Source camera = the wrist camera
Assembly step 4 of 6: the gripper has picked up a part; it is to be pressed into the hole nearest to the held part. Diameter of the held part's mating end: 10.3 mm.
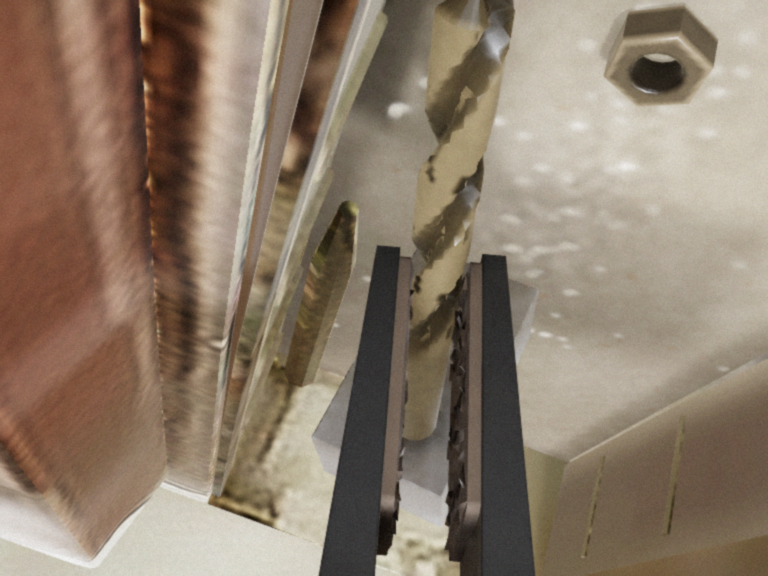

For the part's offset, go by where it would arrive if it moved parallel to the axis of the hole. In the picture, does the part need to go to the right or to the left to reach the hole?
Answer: It needs to go to the right.
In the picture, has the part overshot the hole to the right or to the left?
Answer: It has overshot to the left.
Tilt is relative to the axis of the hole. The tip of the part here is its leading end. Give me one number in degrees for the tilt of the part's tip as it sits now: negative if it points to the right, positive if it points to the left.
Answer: +6.0°
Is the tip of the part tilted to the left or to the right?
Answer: The tip is tilted to the left.
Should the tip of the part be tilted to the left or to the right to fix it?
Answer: The tip should be tilted to the right.
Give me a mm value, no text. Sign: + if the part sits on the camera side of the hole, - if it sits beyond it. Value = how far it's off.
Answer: 6.7
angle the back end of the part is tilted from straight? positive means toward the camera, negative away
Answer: -6.1°
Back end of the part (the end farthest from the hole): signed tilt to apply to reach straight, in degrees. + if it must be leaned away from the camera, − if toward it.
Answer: -6.1°
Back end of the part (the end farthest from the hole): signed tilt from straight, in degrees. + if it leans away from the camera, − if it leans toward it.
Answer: 6.1°
